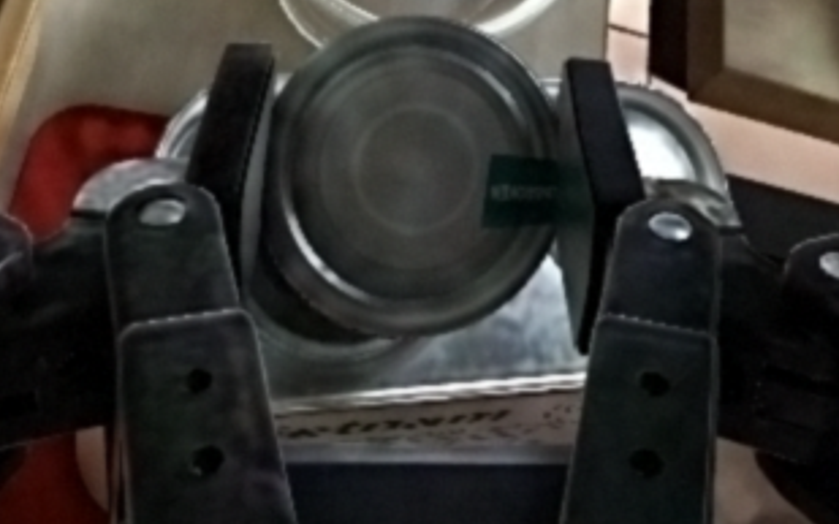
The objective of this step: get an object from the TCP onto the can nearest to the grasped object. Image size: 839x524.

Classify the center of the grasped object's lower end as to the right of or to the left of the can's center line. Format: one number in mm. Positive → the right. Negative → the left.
-2.1
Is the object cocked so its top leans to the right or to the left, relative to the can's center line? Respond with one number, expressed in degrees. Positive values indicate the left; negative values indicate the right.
10
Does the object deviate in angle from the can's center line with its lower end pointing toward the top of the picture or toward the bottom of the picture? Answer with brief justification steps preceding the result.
Lower end at (407, 180)
10 mm back along its center line: (414, 170)
If it were straight, that would be at (429, 153)
The difference has a component of 16.9 px toward the bottom of the picture
At about 6.83 px/mm, that's 16.9 / 6.83 = 2.5 mm
Its top leans asin(2.5 / 10) = 14° that way, so its lower end points toward the top of the picture
Final answer: Up
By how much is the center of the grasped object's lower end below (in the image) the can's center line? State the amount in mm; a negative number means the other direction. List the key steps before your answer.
Lower end at (407, 180), can at (354, 209)
Gap along the axis ≈ 40.8 mm
Pushed straight on, it lands at (335, 269)
Its miss has a component of 61.9 px toward the bottom of the picture
Scale that way ≈ 5.82 px/mm
Offset = 61.9 / 5.82 = 10.6 mm
Final answer: 10.6
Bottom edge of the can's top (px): (342, 323)
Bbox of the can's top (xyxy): [244, 106, 457, 322]
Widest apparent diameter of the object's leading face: 305 px
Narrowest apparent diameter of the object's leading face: 291 px
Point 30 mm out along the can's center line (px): (405, 142)
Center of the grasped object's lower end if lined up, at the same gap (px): (426, 114)
